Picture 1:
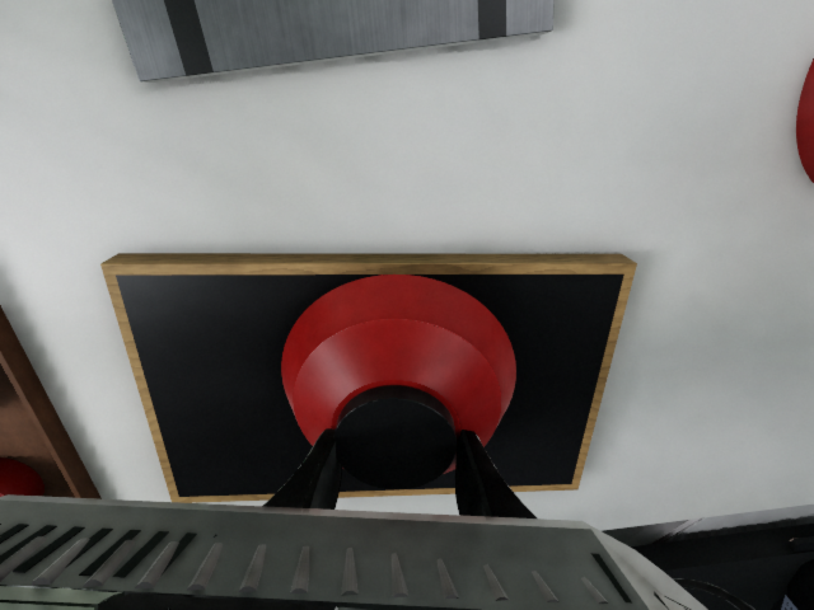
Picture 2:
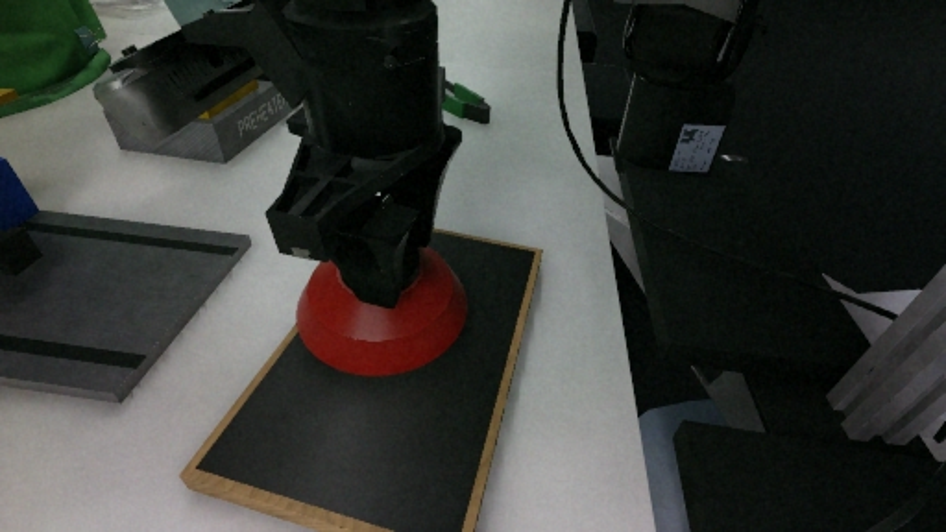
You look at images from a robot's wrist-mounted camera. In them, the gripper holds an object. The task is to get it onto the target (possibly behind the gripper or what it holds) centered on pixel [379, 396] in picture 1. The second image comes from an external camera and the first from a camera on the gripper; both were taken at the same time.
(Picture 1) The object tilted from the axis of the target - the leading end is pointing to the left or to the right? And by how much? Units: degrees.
right, 4°

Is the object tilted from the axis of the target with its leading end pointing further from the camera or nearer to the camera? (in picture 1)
nearer

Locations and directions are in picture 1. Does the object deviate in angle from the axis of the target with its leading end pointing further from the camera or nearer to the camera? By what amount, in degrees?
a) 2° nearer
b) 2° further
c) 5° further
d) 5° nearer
a

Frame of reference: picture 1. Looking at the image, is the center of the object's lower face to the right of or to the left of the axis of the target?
right

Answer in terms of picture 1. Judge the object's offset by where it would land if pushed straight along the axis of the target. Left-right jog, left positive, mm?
9.0 mm

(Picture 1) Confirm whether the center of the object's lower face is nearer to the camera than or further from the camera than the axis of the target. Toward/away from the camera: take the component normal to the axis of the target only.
nearer

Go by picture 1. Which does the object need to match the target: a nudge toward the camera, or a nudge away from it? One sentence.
It needs a nudge away from the camera.
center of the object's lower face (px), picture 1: (398, 381)
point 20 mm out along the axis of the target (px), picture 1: (380, 423)
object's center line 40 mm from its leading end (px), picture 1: (394, 447)
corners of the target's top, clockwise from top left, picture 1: (98, 262), (638, 262), (578, 490), (171, 504)
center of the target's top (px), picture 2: (406, 333)
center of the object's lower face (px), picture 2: (383, 303)
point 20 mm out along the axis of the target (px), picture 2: (405, 311)
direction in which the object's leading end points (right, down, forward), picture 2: [-0.07, 0.71, 0.70]
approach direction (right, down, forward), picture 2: [-0.05, 0.77, 0.64]
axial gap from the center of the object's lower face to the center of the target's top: 13.1 mm
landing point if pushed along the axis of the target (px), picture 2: (385, 317)
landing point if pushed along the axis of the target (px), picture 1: (397, 365)

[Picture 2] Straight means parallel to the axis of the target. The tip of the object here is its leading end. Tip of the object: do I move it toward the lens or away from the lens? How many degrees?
Toward the lens, 5°

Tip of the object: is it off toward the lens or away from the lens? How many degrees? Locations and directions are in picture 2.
Away from the lens, 5°

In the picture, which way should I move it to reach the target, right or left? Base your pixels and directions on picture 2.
right

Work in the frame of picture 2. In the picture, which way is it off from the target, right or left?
left
